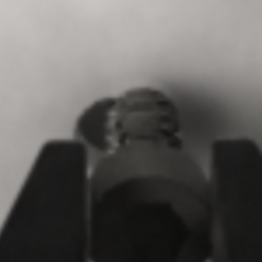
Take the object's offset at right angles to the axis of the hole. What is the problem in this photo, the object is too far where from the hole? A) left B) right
B

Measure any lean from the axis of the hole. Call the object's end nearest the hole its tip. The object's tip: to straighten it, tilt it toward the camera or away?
Away, by 7°.

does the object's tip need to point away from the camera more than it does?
yes

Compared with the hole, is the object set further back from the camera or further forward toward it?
Further forward

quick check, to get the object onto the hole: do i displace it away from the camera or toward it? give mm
away from the camera, 2 mm

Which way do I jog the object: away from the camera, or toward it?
away
